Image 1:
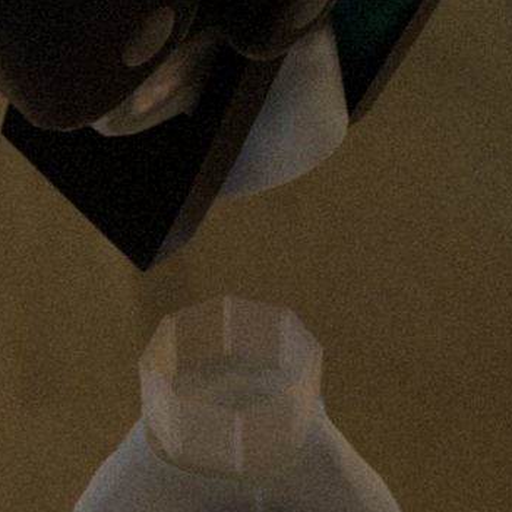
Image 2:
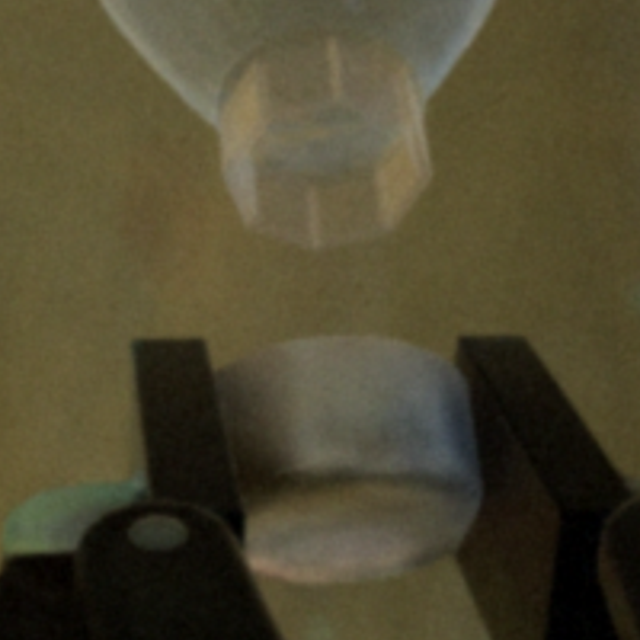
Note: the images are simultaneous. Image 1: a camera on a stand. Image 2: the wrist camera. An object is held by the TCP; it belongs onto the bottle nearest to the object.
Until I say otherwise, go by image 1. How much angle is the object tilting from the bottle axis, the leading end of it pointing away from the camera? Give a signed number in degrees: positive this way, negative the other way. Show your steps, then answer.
If it were straight, the object would be seen about 57° from end-on
It's seen about 64° from end-on
Its tail end leans 64 - 57 = 7° farther from the camera, so its leading end points closer to the camera
Answer: -7

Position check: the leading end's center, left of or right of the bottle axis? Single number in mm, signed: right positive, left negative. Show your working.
Leading end at [225, 143], bottle at [233, 353]
Gap along the axis ≈ 30.3 mm
Pushed straight on, it lands at [226, 337]
Its miss has a component of 6.5 px left
Scale that way ≈ 7.87 px/mm
Offset = 6.5 / 7.87 = 0.8 mm
Answer: -0.8

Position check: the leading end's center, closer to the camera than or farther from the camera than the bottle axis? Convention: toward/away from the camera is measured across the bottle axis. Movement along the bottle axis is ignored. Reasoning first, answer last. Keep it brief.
Image 1: leading end at [225, 143], bottle at [233, 353]
Image 2: leading end at [327, 401], bottle at [326, 176]
Let g be the gap along the axis, d the offset away from image 1's camera, and s the offset to the right in image 1
s ≈ -0.8 mm
In image 1 it looks 23.9 mm out along the axis: 0.72 g + 0.69 d = 23.9
In image 2 it looks -2.2 mm across the axis (right is positive): -0.86 d - 0.5 s = -2.2
Solving: g = 30.3 mm, d = 3.0 mm
Answer: Farther

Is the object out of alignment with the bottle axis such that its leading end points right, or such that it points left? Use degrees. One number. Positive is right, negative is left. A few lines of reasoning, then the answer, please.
Leading end at [225, 143]
10 mm back along its center line: [207, 61]
If it were straight, that would be at [225, 65]
The difference has a component of 17.9 px left
At about 9.5 px/mm, that's 17.9 / 9.5 = 1.9 mm
Its tail end leans asin(1.9 / 10) = 11° that way, so its leading end points right
Answer: +11
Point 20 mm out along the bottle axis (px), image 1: [233, 231]
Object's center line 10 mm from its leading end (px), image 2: [336, 493]
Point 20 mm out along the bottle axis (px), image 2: [340, 308]
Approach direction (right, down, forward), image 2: [0.01, -0.73, 0.68]
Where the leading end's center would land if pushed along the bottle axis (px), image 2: [308, 193]

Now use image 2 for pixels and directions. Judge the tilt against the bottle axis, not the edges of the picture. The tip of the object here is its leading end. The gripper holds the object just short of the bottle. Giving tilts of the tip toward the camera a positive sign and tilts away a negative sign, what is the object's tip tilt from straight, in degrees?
+13°
